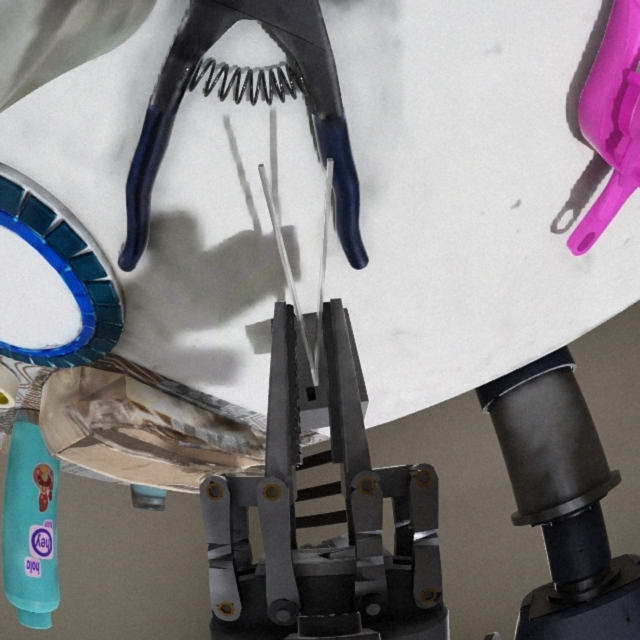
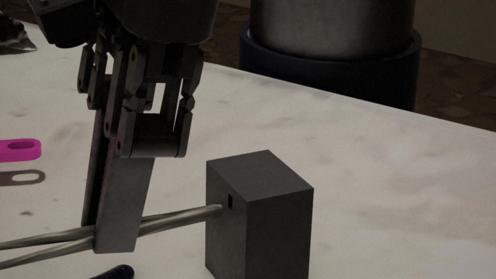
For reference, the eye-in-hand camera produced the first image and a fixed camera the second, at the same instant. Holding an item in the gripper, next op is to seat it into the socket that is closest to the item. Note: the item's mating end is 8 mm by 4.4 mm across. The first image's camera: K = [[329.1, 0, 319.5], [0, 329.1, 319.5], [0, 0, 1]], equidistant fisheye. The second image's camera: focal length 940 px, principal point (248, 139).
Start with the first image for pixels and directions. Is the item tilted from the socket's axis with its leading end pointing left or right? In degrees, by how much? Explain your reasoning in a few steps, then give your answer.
Leading end at (315, 381)
50 mm back along its center line: (311, 335)
If it were straight, that would be at (309, 336)
The difference has a component of 1.5 px right
At about 2.16 px/mm, that's 1.5 / 2.16 = 0.7 mm
Its tail end leans asin(0.7 / 50) = 1° that way, so its leading end points left
So: left, 1 degree

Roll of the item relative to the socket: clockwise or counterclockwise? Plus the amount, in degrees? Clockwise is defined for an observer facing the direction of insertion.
clockwise, 4 degrees

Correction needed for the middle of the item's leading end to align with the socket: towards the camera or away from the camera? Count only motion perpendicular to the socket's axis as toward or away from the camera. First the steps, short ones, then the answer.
The first image: leading end at (315, 381), socket at (310, 393)
The second image: leading end at (221, 210), socket at (230, 202)
Let g be the gap along the axis, d the offset away from the first image's camera, and s the offset to the right in the first image
s ≈ 4.1 mm
In the first image it looks 6.8 mm out along the axis: 0.38 g + 0.92 d - 0.03 s = 6.8
In the second image it looks 5.6 mm out along the axis: 0.92 g + 0.19 d + 0.33 s = 5.6
Solving: g = 3.3 mm, d = 6.1 mm
So: towards
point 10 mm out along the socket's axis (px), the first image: (309, 387)
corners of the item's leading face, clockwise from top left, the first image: (313, 376), (317, 375), (318, 386), (314, 386)
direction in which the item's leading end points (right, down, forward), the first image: [0.03, 0.58, 0.81]
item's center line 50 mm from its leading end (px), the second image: (134, 228)
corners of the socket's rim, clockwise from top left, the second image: (228, 193), (232, 197), (232, 211), (227, 207)
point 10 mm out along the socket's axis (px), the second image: (213, 205)
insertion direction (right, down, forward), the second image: [0.90, -0.16, 0.41]
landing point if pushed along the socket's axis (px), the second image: (226, 209)
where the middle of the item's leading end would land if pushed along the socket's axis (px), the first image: (316, 383)

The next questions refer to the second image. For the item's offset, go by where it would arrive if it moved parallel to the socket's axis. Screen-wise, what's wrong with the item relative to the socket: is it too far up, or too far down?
It's too far down on the screen.
